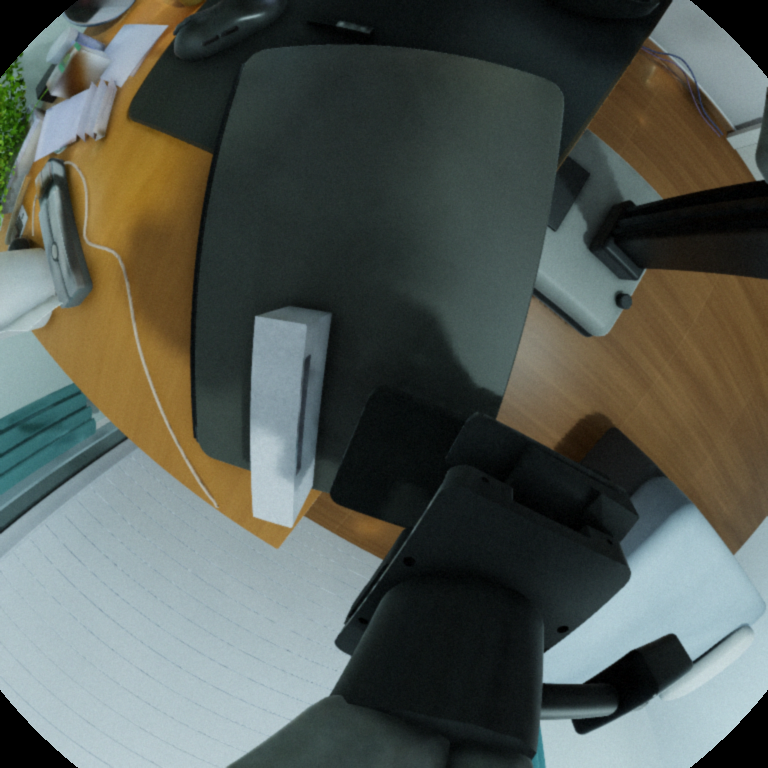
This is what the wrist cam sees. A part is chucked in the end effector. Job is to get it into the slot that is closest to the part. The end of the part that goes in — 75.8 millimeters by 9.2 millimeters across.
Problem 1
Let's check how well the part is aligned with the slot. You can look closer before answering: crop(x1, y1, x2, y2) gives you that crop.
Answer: crop(210, 280, 490, 560)
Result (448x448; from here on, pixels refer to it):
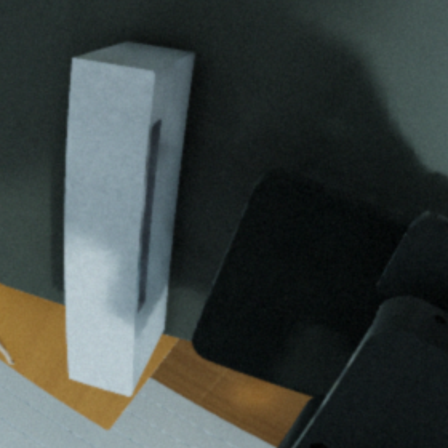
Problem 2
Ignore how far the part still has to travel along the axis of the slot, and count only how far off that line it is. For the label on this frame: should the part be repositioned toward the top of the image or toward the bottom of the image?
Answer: Top
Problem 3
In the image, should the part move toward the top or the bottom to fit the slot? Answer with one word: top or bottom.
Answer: top
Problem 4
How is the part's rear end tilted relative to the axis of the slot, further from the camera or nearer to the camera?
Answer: Further
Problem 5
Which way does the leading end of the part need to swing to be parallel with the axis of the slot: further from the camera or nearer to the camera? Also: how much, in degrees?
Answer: Further, 8°
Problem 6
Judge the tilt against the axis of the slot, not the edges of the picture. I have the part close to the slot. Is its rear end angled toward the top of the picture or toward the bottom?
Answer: Bottom
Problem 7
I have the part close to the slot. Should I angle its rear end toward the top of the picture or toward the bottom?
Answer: Top
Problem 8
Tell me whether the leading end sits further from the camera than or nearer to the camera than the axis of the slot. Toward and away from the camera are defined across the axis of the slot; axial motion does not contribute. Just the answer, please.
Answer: Nearer
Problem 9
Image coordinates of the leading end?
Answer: (221,264)
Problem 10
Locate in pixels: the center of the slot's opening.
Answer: (147,222)
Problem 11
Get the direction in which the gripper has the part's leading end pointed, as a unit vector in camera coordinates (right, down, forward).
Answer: [-0.92, -0.38, -0.07]
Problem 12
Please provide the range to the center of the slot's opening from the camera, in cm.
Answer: 19.8 cm
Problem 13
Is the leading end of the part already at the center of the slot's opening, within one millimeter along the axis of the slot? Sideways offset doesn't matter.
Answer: No
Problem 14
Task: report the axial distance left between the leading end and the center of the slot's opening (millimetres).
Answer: 31.1 mm
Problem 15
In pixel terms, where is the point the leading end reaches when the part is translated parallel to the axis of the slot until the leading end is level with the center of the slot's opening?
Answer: (131,243)
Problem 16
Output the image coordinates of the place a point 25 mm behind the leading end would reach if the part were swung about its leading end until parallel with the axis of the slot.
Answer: (296,280)
